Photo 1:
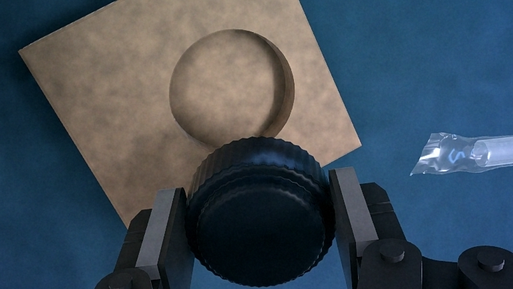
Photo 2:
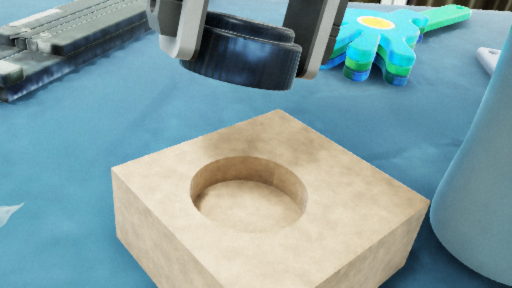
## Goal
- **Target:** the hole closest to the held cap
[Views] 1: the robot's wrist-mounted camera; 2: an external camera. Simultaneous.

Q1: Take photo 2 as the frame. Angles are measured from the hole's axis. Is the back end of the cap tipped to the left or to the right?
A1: right

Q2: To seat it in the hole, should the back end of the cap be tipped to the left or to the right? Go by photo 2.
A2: left

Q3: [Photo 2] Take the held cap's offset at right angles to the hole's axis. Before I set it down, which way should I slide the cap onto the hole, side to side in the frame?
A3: Right

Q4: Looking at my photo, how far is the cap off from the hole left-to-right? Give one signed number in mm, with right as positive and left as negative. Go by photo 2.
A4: -9.3 mm

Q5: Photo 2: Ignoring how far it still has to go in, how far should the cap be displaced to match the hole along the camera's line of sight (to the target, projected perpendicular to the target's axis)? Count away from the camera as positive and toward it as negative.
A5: -23.6 mm

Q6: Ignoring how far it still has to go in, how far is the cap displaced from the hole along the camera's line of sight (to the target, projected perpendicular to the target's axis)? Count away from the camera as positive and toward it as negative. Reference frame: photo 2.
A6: +23.6 mm

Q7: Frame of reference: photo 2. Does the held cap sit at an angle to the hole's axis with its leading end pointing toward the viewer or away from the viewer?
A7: Toward
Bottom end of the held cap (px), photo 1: x=259, y=198
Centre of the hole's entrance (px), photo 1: x=233, y=94
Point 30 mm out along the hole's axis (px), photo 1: x=251, y=111
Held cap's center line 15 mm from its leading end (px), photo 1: x=260, y=229
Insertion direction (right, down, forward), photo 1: [-0.21, -0.25, 0.95]
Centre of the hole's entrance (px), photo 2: x=249, y=190
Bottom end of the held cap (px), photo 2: x=236, y=75
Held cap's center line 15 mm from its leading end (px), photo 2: x=245, y=34
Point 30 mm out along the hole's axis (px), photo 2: x=259, y=118
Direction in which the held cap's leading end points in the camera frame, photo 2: [-0.23, 0.93, 0.27]
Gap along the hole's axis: 32.9 mm
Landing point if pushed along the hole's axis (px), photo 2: x=229, y=150
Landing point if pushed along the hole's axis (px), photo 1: x=238, y=166
